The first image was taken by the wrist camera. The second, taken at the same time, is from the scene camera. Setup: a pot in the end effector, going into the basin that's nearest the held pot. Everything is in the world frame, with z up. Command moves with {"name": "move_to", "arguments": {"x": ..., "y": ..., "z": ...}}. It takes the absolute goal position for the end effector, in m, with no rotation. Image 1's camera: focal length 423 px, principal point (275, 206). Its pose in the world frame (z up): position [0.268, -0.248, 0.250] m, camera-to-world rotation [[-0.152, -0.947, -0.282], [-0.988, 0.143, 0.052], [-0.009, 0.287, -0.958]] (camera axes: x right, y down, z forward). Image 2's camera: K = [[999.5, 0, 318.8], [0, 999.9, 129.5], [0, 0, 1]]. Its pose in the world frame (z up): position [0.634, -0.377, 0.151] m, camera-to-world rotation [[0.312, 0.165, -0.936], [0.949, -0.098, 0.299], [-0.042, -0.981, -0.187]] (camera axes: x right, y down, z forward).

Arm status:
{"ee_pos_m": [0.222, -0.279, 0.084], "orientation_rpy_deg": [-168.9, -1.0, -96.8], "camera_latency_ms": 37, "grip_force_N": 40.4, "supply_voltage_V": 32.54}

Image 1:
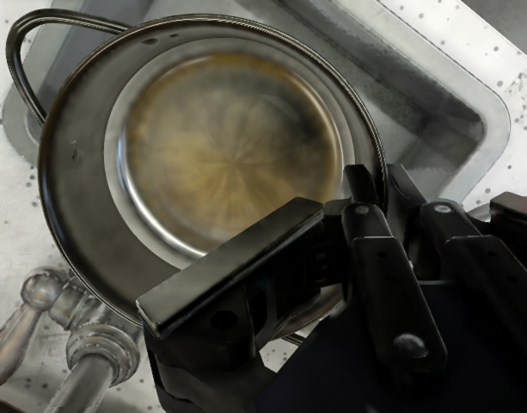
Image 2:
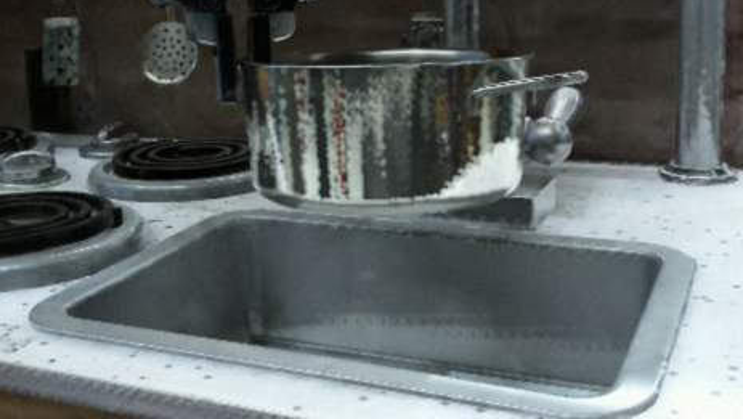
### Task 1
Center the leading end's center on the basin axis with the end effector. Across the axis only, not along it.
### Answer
{"name": "move_to", "arguments": {"x": 0.234, "y": -0.290, "z": 0.084}}
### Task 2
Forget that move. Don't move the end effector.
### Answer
{"name": "move_to", "arguments": {"x": 0.222, "y": -0.279, "z": 0.084}}
